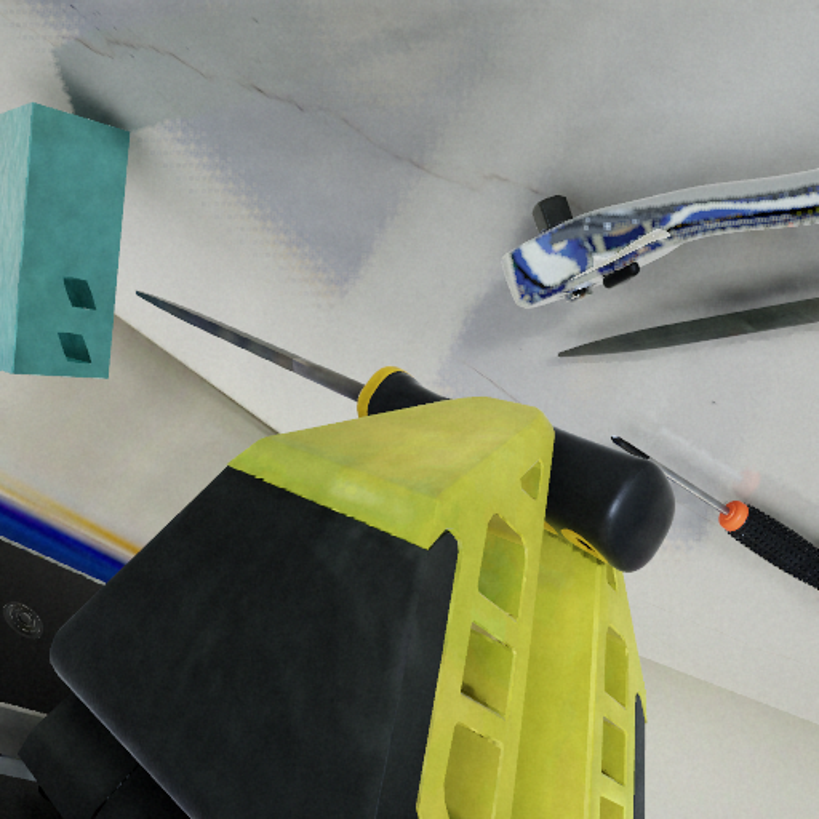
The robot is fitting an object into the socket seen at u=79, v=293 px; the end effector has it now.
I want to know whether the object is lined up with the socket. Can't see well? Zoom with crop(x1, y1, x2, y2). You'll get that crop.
crop(20, 190, 230, 400)
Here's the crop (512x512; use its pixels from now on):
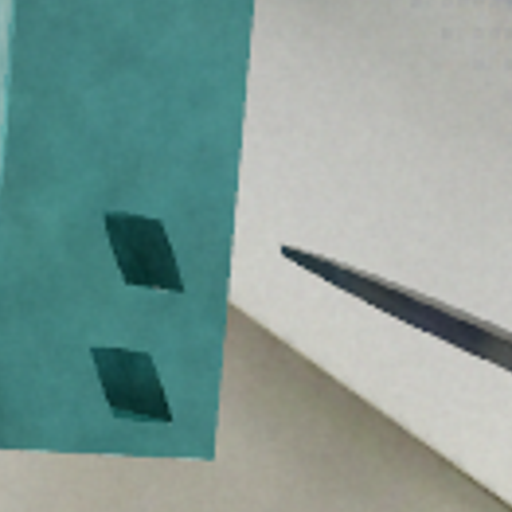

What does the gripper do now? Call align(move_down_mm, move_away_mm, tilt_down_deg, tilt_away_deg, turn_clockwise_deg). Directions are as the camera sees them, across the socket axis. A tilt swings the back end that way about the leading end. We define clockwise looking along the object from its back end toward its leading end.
align(2.0, -7.1, -9, 2, 0)

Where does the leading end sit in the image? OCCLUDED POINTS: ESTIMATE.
(285, 249)

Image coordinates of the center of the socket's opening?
(143, 251)

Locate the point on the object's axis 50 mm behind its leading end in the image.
(487, 341)

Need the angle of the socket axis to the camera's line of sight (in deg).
22°

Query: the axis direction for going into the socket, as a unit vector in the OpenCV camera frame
[-0.71, -0.15, 0.68]

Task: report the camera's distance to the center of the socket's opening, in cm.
25.5 cm

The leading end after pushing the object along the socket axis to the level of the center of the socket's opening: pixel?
(198, 241)

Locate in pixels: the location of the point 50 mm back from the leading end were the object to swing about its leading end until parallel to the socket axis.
(509, 270)
